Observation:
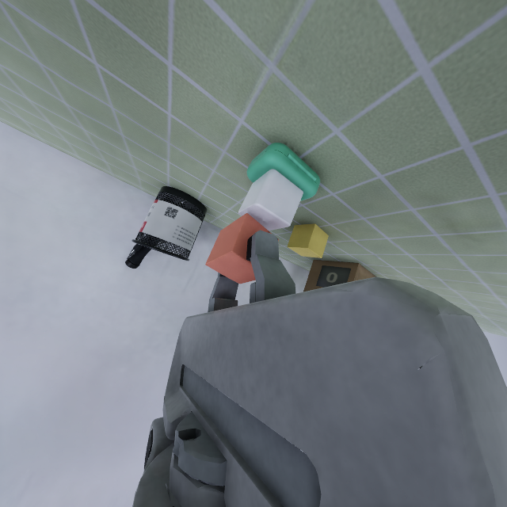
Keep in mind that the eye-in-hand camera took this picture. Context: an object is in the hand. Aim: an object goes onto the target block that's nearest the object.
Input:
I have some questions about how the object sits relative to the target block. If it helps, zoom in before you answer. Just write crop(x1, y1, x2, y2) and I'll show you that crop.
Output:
crop(190, 170, 310, 290)
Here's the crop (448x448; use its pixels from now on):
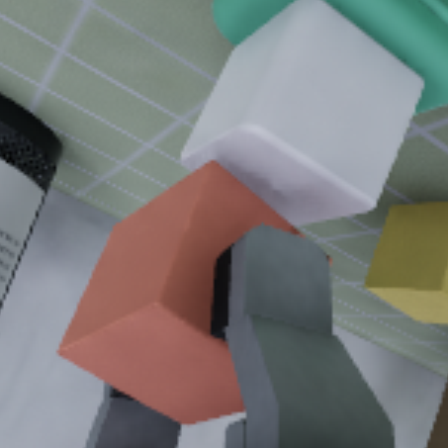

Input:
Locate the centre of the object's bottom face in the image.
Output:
(221, 241)

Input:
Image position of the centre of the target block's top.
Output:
(272, 186)

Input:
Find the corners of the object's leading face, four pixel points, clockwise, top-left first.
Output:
(113, 222), (212, 157), (334, 260), (227, 303)

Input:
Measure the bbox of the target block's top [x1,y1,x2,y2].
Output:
[172, 125, 385, 230]

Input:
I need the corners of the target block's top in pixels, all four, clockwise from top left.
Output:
(172, 163), (246, 125), (385, 211), (291, 230)

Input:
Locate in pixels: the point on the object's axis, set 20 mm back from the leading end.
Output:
(197, 317)

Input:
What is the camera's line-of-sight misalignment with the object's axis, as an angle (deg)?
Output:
54

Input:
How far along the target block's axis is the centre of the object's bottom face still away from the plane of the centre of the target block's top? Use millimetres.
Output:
10.8 mm

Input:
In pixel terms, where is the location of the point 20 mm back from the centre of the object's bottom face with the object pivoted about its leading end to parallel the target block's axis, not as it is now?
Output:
(189, 326)

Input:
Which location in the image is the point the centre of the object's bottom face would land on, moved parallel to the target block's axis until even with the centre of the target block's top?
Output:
(238, 196)

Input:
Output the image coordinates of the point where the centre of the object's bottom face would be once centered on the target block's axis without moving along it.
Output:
(254, 234)

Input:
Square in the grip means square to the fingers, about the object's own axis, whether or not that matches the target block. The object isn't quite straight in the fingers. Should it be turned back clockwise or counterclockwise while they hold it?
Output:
It should be turned back counterclockwise, 10 degrees.

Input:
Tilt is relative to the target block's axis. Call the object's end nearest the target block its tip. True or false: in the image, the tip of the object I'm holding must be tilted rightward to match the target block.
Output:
True

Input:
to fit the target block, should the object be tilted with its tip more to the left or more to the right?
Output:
right

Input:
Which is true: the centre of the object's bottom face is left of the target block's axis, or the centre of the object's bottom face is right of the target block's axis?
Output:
Left

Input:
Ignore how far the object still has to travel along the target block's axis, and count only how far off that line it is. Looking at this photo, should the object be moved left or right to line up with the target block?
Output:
It should be moved right.

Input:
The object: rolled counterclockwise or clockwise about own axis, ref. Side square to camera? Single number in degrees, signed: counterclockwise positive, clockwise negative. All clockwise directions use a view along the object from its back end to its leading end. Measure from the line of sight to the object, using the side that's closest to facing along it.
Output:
-31

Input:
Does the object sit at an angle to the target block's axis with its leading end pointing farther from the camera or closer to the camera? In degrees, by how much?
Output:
21° farther

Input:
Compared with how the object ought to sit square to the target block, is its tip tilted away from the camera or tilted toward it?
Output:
Away from the camera

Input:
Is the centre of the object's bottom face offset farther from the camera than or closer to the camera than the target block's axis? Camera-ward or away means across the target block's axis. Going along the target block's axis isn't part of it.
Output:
Farther

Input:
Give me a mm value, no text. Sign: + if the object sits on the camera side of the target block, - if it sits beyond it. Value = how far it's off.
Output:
-13.4

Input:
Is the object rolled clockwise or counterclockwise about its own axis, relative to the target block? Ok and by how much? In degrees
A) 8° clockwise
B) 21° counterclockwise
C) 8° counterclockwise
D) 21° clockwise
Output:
A
